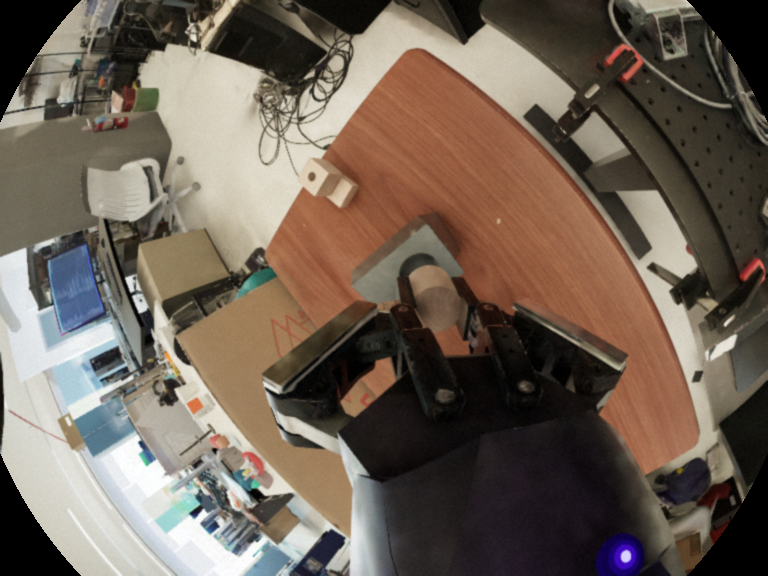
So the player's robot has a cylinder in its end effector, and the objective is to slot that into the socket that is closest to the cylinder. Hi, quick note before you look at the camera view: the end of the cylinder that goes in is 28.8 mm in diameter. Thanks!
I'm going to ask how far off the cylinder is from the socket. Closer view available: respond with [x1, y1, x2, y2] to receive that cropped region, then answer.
[370, 220, 470, 320]
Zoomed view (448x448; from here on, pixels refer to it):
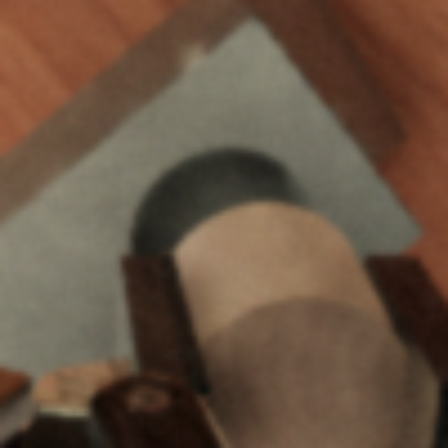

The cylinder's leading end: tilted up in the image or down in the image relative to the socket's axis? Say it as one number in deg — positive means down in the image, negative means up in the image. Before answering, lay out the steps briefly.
Leading end at (261, 297)
20 mm back along its center line: (286, 365)
If it were straight, that would be at (298, 357)
The difference has a component of 7.1 px down in the image
At about 7.33 px/mm, that's 7.1 / 7.33 = 1.0 mm
Its tail end leans asin(1.0 / 20) = 3° that way, so its leading end points up in the image
=> -3

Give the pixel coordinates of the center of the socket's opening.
(225, 239)

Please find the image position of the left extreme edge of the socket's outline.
(130, 241)

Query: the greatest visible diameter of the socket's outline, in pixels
190

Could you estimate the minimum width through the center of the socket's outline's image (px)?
173

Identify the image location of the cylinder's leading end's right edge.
(361, 297)

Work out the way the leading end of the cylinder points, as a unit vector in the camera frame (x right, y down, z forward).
[-0.02, -0.42, 0.91]

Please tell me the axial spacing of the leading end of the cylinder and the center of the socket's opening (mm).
23.7

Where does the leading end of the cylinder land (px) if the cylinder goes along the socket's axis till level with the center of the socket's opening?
(226, 241)
